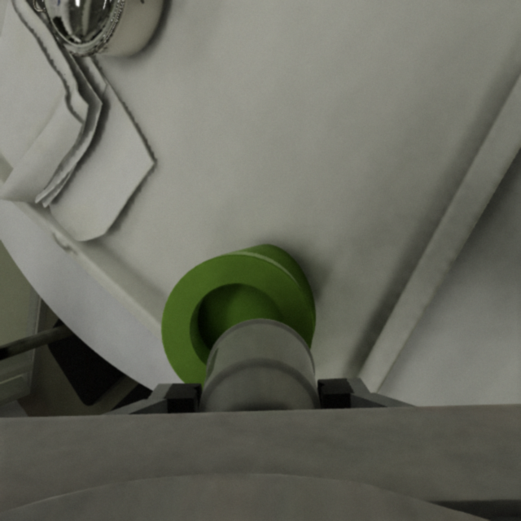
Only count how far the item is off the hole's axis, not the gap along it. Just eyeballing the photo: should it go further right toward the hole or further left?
It should go further left.

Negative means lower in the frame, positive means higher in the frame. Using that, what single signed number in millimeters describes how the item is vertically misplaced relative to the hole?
-11 mm
